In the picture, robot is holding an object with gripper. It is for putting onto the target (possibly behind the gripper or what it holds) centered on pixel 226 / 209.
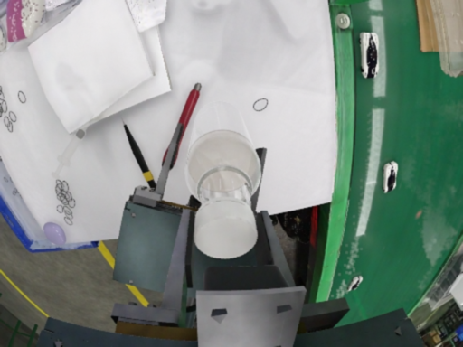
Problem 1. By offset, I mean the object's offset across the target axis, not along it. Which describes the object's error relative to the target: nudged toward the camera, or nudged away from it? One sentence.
It's nudged away from the camera.
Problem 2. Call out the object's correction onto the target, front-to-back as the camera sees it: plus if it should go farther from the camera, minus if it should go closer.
-6 mm
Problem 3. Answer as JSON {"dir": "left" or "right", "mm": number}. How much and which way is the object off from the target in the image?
{"dir": "left", "mm": 2}
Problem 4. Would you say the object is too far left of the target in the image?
Yes
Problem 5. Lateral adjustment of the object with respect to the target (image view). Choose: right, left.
Right
